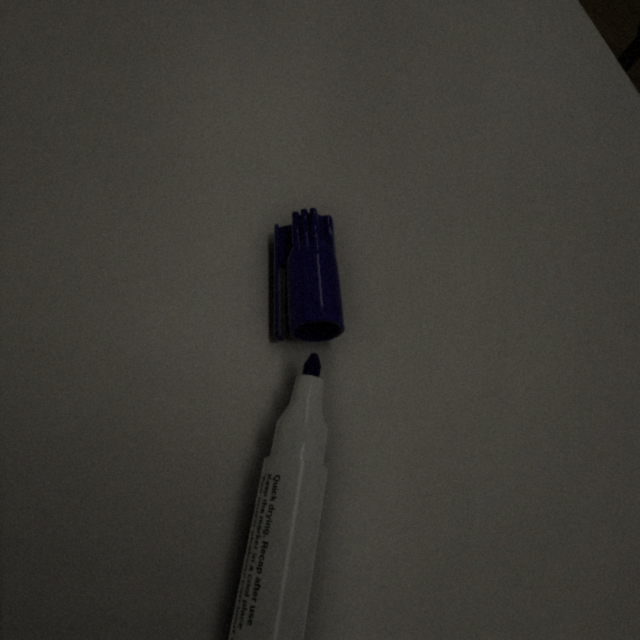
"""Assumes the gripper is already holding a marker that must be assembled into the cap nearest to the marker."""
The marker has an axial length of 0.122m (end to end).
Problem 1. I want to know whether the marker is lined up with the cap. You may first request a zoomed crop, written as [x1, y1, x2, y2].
[210, 240, 410, 440]
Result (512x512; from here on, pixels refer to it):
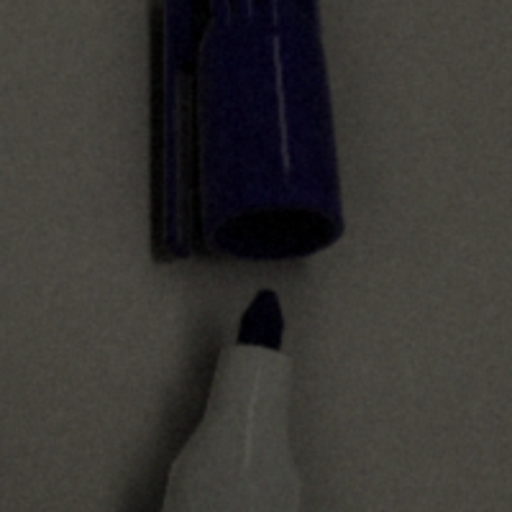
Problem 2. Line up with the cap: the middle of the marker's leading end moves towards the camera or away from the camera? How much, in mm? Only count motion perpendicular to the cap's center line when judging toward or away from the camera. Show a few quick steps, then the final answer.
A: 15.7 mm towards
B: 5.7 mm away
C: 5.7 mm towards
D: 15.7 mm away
Leading end at [268, 289], cap at [274, 234]
Gap along the axis ≈ 8.6 mm
Pushed straight in, it lands at [263, 213]
Its miss has a component of 22.0 px towards the camera
Scale that way ≈ 3.86 px/mm
Offset = 22.0 / 3.86 = 5.7 mm
=> B
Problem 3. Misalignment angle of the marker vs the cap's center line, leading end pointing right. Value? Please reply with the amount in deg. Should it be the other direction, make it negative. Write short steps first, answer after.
Leading end at [268, 289]
20 mm back along its center line: [235, 481]
If it were straight, that would be at [281, 485]
The difference has a component of 45.5 px left
At about 10.53 px/mm, that's 45.5 / 10.53 = 4.3 mm
Its rear end leans asin(4.3 / 20) = 12° that way, so its leading end points right
=> 12
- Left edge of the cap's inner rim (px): [214, 238]
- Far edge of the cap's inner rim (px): [275, 258]
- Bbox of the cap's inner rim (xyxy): [214, 208, 333, 258]
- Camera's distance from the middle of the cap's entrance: 13.1 cm
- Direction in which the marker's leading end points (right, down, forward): [0.15, -0.88, 0.45]
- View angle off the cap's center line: 66°
